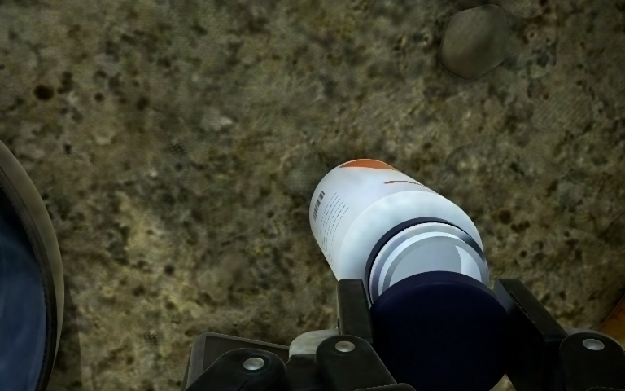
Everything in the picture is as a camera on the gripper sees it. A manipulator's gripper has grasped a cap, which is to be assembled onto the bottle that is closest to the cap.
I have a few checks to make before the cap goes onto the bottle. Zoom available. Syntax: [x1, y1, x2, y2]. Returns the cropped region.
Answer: [250, 101, 540, 391]
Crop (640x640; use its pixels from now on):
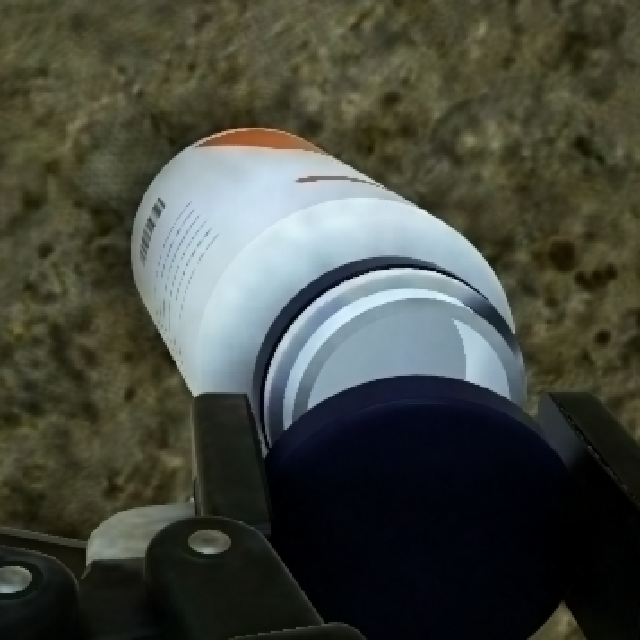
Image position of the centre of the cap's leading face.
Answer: (406, 518)
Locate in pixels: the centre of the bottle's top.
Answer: (409, 414)
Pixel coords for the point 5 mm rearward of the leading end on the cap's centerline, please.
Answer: (414, 542)
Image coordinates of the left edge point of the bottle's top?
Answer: (290, 420)
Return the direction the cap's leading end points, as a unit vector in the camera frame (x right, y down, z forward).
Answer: [0.00, -0.34, 0.94]
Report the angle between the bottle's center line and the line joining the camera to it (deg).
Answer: 29 degrees
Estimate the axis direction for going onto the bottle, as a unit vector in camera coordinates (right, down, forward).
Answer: [-0.14, -0.21, 0.97]
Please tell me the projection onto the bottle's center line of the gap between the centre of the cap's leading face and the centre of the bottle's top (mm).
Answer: 22.7 mm
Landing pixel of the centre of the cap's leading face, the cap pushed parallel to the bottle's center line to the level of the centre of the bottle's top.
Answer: (349, 445)
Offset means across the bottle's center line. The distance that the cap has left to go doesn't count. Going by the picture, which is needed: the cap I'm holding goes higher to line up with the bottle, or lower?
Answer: higher
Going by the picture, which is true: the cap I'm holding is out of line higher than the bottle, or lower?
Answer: lower
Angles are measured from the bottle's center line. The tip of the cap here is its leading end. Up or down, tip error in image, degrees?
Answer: Up 8°
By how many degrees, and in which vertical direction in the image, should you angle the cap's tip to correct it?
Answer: 8° down
